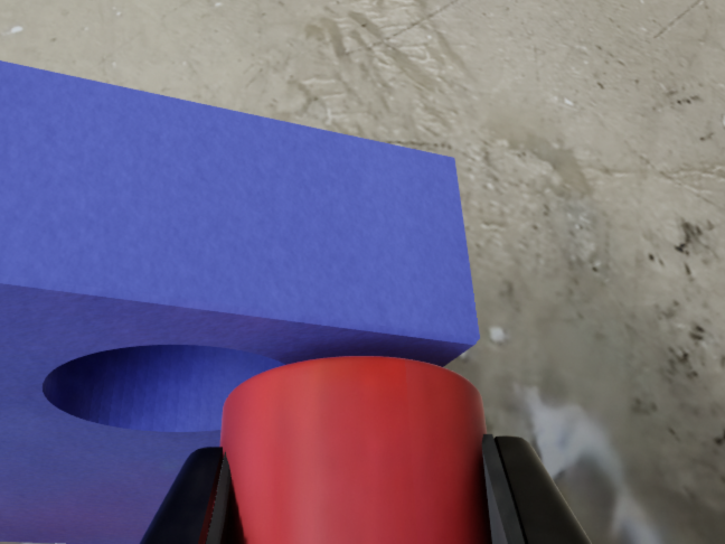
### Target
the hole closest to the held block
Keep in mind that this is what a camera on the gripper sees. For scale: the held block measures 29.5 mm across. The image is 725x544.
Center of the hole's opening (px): [178, 393]
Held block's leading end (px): [353, 404]
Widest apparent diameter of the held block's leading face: 259 px
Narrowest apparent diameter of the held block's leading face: 92 px
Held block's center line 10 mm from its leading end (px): [355, 502]
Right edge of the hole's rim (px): [309, 391]
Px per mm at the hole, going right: 8.3
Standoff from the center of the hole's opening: 3.9 mm
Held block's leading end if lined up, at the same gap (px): [175, 427]
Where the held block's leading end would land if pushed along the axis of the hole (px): [351, 368]
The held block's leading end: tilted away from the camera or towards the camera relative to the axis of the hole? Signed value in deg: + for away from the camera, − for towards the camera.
2
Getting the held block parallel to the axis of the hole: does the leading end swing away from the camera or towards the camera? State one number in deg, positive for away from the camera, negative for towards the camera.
-2
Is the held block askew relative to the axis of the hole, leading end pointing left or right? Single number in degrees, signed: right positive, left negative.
1
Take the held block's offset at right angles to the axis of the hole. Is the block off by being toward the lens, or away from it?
Toward the lens, 7.6 mm.
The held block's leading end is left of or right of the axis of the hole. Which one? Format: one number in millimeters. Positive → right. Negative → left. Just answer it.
20.5
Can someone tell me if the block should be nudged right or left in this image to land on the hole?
It should be nudged left.
